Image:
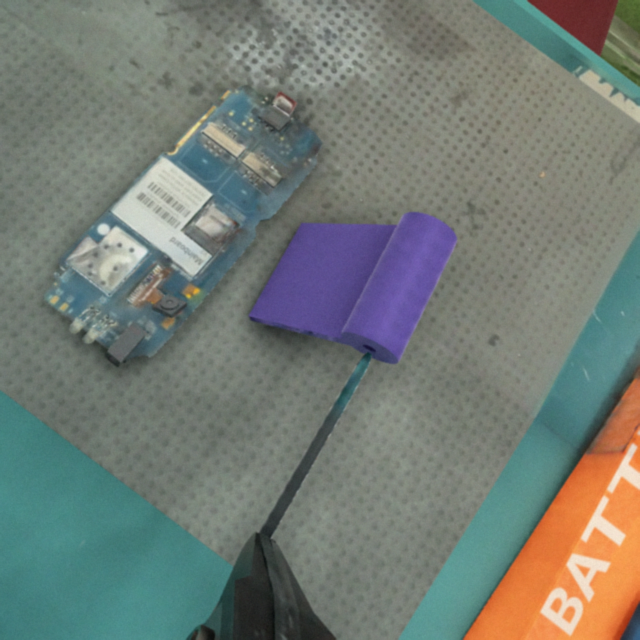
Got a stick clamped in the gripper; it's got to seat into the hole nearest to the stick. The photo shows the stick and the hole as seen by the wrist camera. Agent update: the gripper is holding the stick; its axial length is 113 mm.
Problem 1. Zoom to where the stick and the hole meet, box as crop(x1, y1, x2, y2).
crop(300, 320, 410, 430)
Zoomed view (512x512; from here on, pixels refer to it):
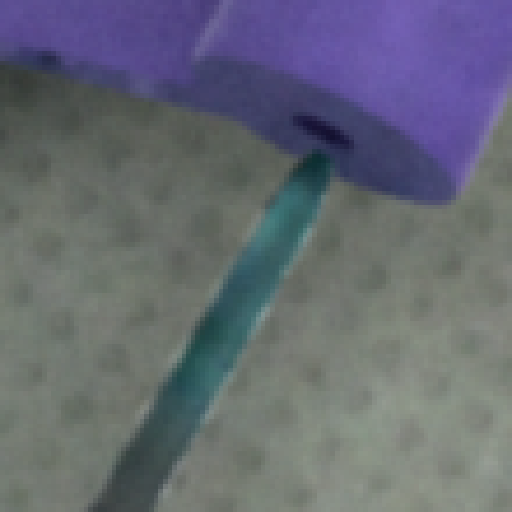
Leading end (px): (322, 157)
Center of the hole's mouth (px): (323, 131)
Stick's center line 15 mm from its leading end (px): (212, 348)
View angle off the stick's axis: 71°
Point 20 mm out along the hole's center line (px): (185, 405)

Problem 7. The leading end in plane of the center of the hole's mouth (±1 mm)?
Yes
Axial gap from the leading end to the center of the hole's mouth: 0.6 mm
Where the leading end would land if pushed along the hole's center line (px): (326, 149)
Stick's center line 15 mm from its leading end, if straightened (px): (221, 357)

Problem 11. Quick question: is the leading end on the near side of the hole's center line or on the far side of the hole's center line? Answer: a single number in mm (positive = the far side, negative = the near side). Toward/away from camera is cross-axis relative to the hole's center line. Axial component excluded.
+3.8

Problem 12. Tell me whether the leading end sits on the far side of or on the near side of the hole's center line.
Far side

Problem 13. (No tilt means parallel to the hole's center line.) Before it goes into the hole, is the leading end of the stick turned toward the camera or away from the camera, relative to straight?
away

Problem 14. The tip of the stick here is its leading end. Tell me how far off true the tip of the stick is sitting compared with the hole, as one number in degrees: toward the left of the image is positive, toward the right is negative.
-3°
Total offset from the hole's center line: 3.9 mm
